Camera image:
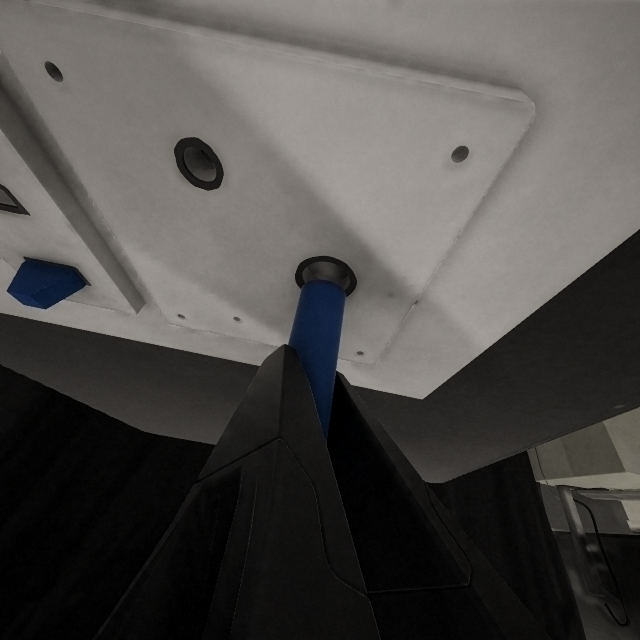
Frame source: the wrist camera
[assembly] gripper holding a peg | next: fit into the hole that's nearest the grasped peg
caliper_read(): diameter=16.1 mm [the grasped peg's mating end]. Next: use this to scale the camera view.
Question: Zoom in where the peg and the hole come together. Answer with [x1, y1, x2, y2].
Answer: [240, 230, 410, 400]
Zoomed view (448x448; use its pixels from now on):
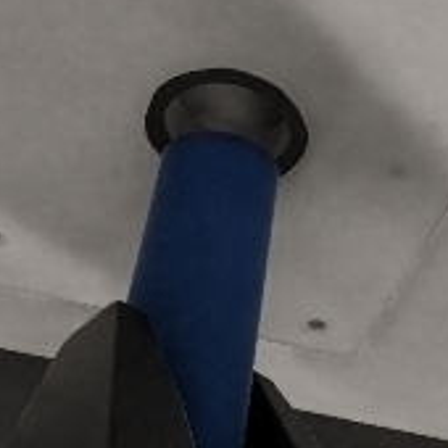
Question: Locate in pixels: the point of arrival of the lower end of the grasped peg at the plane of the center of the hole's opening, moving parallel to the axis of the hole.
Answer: (224, 144)
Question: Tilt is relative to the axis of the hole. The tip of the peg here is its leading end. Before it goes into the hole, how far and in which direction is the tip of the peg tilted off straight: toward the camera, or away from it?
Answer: 6° toward the camera
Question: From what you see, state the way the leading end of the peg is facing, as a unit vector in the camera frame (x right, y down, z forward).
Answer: [0.16, -0.85, 0.50]
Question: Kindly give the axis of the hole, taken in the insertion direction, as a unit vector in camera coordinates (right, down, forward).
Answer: [0.17, -0.79, 0.59]
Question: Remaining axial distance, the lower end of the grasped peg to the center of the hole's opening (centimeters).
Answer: 0.4 cm
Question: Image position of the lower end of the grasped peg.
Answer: (220, 165)
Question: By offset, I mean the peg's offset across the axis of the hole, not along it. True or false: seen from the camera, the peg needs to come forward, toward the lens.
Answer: True
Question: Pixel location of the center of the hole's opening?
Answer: (225, 132)
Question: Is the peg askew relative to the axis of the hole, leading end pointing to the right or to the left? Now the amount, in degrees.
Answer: left, 1°
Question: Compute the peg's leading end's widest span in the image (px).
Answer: 119 px
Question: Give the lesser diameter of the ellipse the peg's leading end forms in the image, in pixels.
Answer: 71 px
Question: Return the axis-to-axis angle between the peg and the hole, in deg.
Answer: 6°
